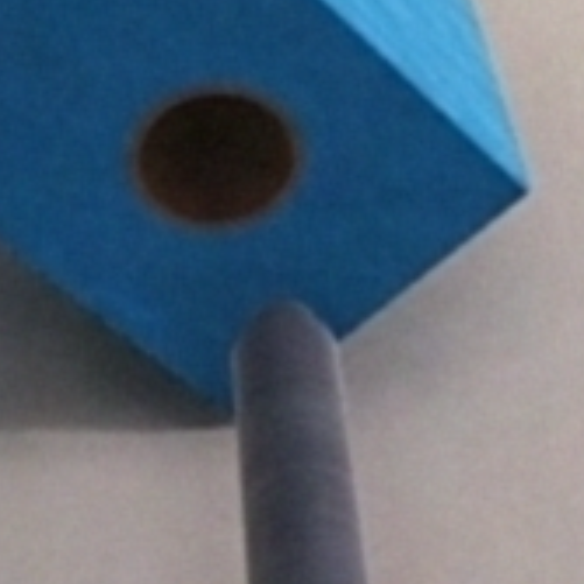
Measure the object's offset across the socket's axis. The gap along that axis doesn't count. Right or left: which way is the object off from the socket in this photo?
It's off to the right.

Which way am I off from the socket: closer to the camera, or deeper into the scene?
Closer to the camera.
